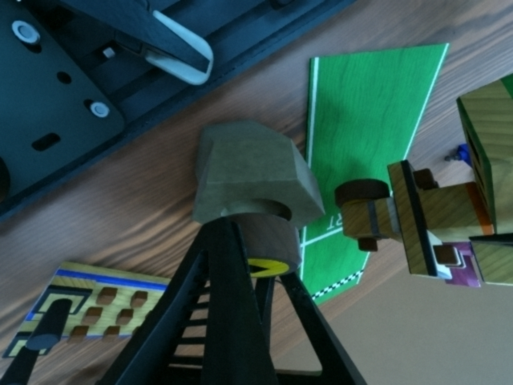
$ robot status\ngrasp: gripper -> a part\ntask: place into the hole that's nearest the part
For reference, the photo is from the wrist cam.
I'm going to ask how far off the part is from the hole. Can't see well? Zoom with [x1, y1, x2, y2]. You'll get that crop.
[150, 90, 360, 300]
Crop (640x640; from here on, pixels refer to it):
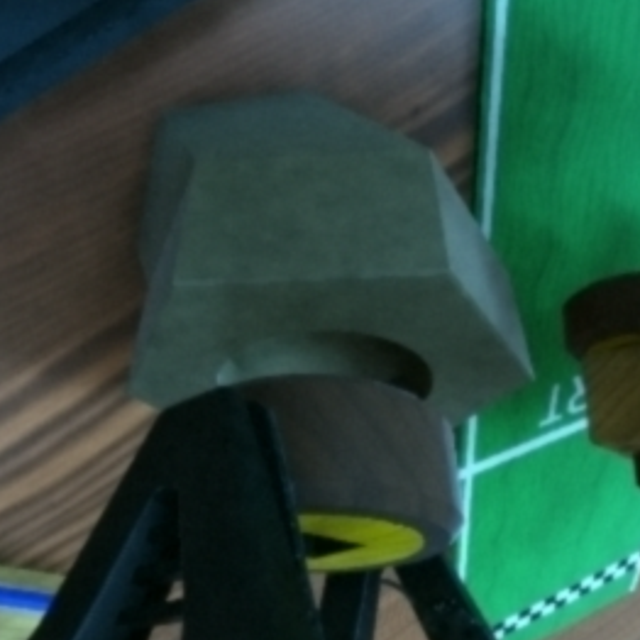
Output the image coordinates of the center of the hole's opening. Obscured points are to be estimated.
(325, 388)
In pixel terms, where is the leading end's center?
(310, 433)
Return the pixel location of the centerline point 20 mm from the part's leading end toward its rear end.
(309, 545)
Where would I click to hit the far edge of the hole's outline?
(324, 431)
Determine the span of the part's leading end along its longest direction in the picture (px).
268 px
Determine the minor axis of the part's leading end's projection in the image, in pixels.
108 px
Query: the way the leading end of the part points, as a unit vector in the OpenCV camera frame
[-0.01, -0.82, 0.58]
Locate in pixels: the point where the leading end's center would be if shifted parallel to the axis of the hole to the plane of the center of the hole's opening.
(312, 336)
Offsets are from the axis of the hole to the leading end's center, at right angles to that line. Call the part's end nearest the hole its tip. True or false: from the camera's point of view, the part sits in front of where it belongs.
True
